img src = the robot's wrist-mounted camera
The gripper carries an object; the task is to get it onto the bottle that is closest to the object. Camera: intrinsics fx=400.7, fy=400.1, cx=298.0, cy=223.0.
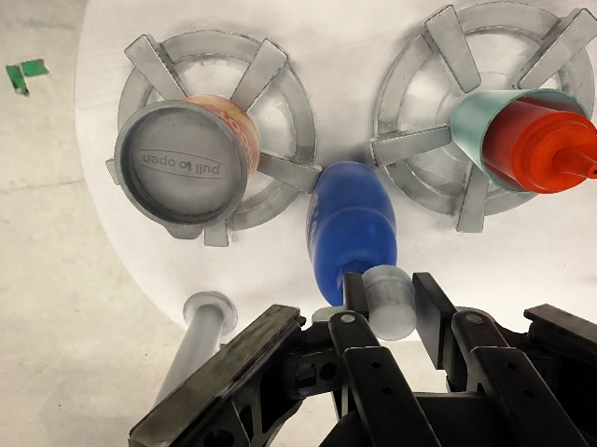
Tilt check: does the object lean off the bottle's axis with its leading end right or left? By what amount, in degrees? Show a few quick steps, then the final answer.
Leading end at [383, 289]
20 mm back along its center line: [391, 316]
If it were straight, that would be at [391, 316]
The difference has a component of 0.2 px left
At about 2.62 px/mm, that's 0.2 / 2.62 = 0.1 mm
Its rear end leans asin(0.1 / 20) = 0° that way
So: 0°
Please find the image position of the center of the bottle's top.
[359, 289]
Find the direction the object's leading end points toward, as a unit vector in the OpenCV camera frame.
[0.05, -0.38, 0.92]
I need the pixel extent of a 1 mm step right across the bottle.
2.2
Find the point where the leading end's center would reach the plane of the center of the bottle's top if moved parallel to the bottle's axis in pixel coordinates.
[382, 283]
